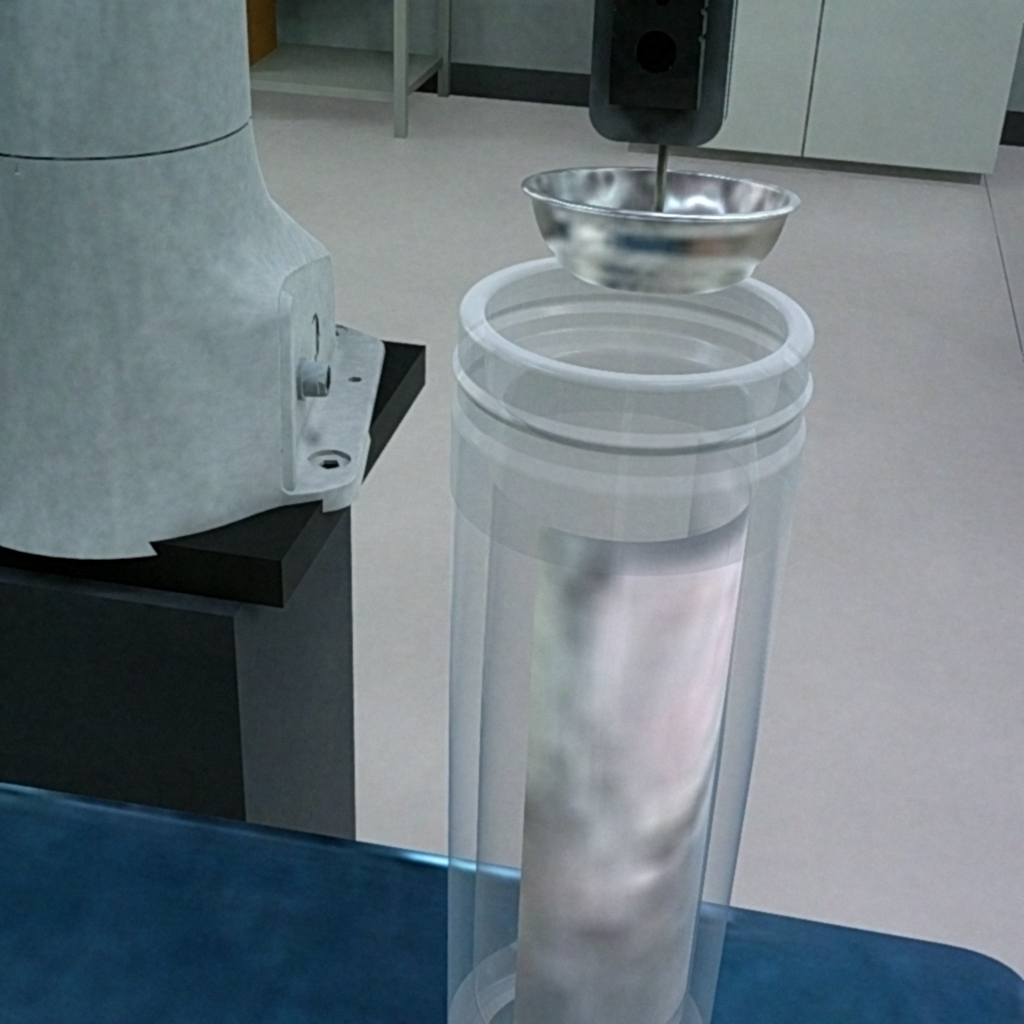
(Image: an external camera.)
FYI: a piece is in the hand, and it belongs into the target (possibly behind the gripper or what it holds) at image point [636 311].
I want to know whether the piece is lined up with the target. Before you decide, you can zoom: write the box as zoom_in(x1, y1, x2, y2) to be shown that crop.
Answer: zoom_in(400, 0, 1010, 610)
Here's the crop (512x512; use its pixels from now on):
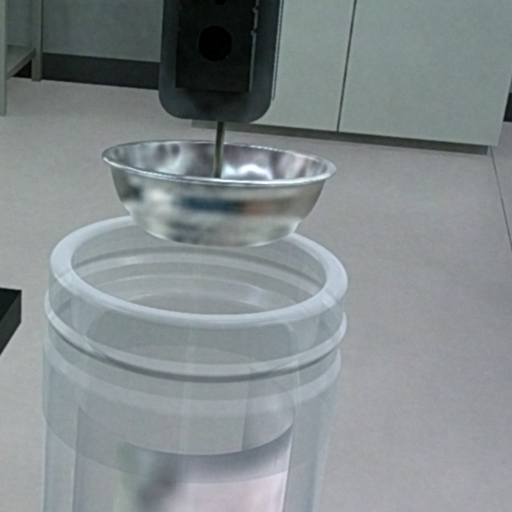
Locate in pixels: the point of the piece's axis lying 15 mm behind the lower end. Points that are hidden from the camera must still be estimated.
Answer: (218, 158)
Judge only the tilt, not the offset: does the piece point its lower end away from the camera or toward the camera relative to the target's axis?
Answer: Toward
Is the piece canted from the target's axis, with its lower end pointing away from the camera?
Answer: No
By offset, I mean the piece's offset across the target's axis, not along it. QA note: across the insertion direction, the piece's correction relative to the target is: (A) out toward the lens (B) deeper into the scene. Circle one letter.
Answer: A
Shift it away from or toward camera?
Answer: Toward
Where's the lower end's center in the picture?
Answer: (212, 231)
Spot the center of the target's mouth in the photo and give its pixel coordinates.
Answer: (198, 261)
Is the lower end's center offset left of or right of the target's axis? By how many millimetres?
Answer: Right, 2 mm
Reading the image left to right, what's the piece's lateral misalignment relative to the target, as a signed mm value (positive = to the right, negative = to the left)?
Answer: +2 mm
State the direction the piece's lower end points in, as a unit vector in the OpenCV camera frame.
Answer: [-0.05, 0.93, 0.37]
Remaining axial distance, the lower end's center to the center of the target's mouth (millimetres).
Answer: 6 mm
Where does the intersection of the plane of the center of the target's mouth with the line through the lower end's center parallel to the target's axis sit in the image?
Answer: (210, 258)
